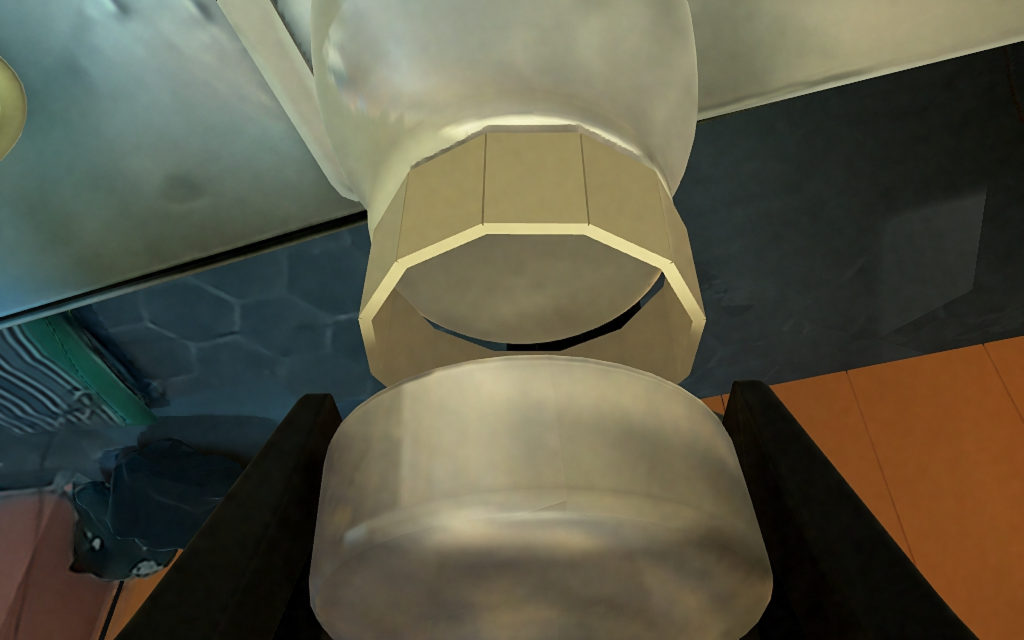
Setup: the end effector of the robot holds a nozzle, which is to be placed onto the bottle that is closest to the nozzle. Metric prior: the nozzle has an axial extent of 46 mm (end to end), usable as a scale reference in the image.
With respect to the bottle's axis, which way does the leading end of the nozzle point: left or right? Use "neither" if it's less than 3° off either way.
neither

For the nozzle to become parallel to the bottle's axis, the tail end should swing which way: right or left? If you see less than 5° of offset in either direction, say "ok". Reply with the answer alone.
ok

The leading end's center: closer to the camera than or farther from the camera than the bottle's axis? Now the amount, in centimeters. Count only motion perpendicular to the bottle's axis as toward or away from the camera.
Farther, 0.63 cm

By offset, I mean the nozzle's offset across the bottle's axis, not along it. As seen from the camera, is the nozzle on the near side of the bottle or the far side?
far

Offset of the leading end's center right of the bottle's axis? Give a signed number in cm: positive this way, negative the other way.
-0.06

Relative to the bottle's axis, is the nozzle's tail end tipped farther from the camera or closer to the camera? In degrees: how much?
Closer, 1°

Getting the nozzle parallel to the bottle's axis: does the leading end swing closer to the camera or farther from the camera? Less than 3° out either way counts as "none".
none

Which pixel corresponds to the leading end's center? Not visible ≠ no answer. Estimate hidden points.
(528, 469)

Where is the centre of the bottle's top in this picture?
(531, 347)

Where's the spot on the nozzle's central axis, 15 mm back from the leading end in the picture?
(528, 604)

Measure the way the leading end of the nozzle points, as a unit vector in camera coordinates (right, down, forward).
[0.02, -0.75, 0.66]

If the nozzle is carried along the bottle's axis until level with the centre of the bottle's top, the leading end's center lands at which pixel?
(527, 380)
